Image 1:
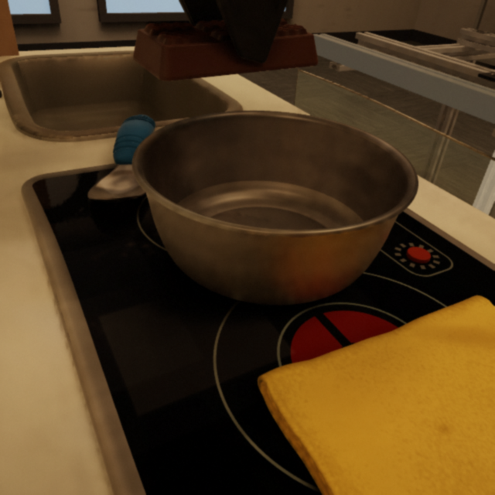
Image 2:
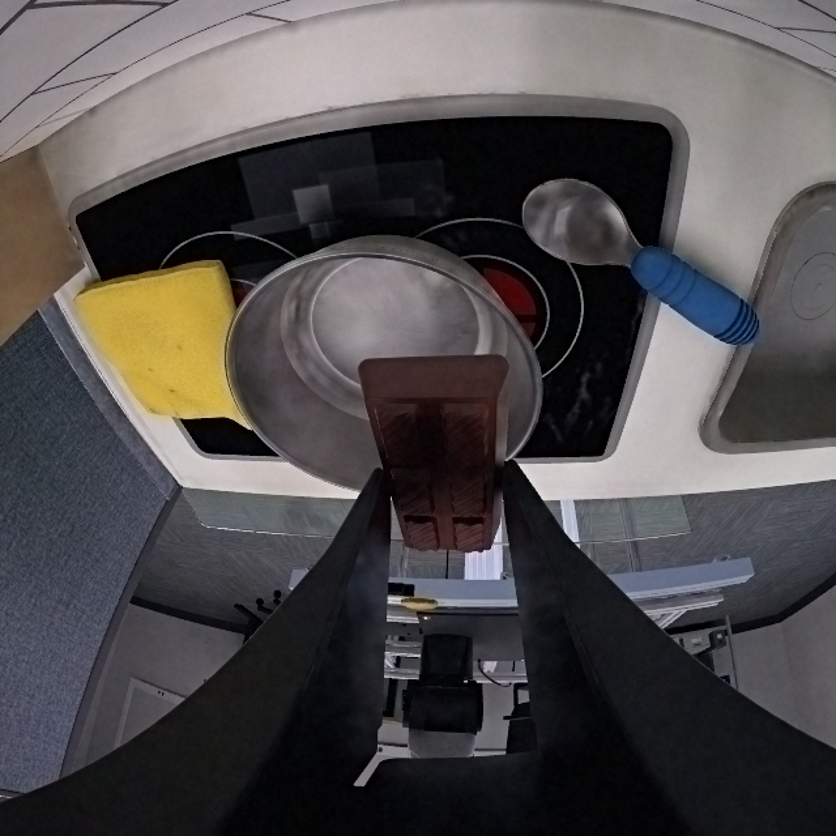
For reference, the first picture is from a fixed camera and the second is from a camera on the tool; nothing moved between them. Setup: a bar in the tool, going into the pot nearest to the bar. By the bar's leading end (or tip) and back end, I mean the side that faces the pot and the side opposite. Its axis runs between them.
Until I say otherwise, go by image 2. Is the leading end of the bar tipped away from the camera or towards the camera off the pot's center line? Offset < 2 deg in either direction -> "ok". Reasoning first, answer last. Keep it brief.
If it were straight, the bar would be seen about 52° from end-on
It's seen about 51° from end-on
Its back end leans 52 - 51 = 1° towards the camera, so its leading end points away from the camera
=> ok

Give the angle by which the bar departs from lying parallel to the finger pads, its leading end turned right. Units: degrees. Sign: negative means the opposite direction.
5

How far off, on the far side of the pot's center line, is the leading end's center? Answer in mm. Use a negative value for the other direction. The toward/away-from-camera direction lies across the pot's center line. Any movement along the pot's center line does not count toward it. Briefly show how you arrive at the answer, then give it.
Image 2: leading end at (443, 457), pot at (377, 404)
Image 1: leading end at (227, 62), pot at (275, 156)
Let g be the gap along the axis, d the offset away from image 2's camera, and s the offset to the right in image 2
s ≈ 22.9 mm
In image 2 it looks 10.4 mm out along the axis: 0.72 g + 0.69 d - 0.07 s = 10.4
In image 1 it looks -24.1 mm across the axis (right is positive): 0.93 d - 0.37 s = -24.1
Solving: g = 32.8 mm, d = -16.8 mm
=> -16.8

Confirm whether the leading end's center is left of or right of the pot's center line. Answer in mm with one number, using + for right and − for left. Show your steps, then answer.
Leading end at (443, 457), pot at (377, 404)
Gap along the axis ≈ 33.2 mm
Pushed straight in, it lands at (447, 379)
Its miss has a component of 66.2 px right
Scale that way ≈ 2.89 px/mm
Offset = 66.2 / 2.89 = 22.9 mm
=> 22.9
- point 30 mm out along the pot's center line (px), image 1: (283, 85)
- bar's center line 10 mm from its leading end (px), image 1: (228, 36)
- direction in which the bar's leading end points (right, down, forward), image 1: [-0.05, 0.81, 0.58]
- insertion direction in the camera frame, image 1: [-0.06, 0.82, 0.57]
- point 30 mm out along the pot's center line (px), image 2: (362, 471)
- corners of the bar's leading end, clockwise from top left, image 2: (356, 358), (510, 353), (500, 522), (400, 522)
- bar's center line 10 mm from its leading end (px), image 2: (441, 486)
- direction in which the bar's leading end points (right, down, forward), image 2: [0.09, -0.71, 0.70]
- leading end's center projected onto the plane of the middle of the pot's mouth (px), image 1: (224, 138)

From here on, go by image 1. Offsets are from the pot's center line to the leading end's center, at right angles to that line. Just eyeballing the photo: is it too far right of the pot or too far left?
It's too far left.
